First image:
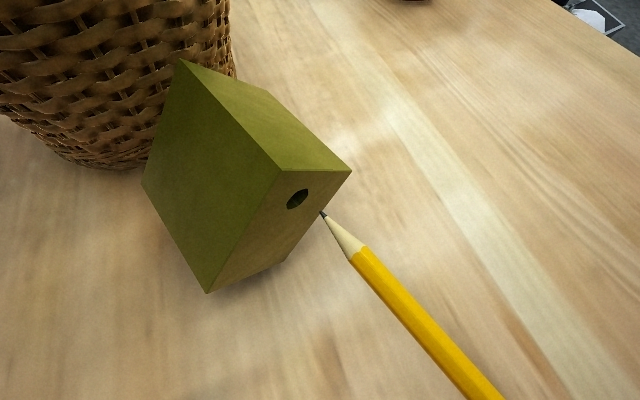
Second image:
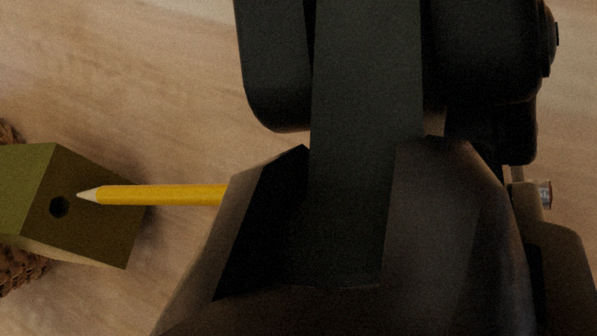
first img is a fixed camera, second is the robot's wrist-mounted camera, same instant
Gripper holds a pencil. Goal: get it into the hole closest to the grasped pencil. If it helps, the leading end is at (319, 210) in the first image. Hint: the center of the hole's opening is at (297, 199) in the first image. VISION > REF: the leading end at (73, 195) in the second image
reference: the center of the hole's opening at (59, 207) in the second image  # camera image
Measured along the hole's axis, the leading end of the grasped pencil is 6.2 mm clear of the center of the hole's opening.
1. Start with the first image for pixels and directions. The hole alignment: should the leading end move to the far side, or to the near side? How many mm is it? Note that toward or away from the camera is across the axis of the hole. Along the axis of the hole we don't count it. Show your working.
The first image: leading end at (319, 210), hole at (297, 199)
The second image: leading end at (73, 195), hole at (59, 207)
Let g be the gap along the axis, d the offset away from the first image's camera, and s the offset to the right in the first image
s ≈ 2.8 mm
In the first image it looks 7.6 mm out along the axis: 0.91 g + 0.41 d - 0.01 s = 7.6
In the second image it looks -5.3 mm across the axis (down is positive): -0.68 d - 0.73 s = -5.3
Solving: g = 6.2 mm, d = 4.8 mm
Answer: 4.8 mm to the near side
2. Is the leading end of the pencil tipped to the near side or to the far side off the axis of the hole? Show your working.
If it were straight, the pencil would be seen about 71° from end-on
It's seen about 74° from end-on
Its tail end leans 74 - 71 = 3° to the far side, so its leading end points to the near side
Answer: near side
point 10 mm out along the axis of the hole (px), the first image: (317, 221)
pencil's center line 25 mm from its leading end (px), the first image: (372, 270)
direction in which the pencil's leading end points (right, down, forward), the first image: [-0.64, -0.71, 0.30]
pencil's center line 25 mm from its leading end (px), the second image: (115, 195)
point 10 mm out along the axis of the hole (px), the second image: (73, 208)
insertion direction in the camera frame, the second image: [-0.84, 0.01, 0.55]
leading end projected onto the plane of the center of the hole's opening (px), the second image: (64, 194)
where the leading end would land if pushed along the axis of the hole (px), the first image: (307, 197)
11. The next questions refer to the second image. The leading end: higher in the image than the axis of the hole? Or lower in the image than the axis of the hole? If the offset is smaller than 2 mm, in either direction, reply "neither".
higher
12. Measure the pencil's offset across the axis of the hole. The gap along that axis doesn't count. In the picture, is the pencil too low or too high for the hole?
It's too high in the picture.
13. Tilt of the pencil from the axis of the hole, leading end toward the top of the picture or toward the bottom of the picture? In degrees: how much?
1° down
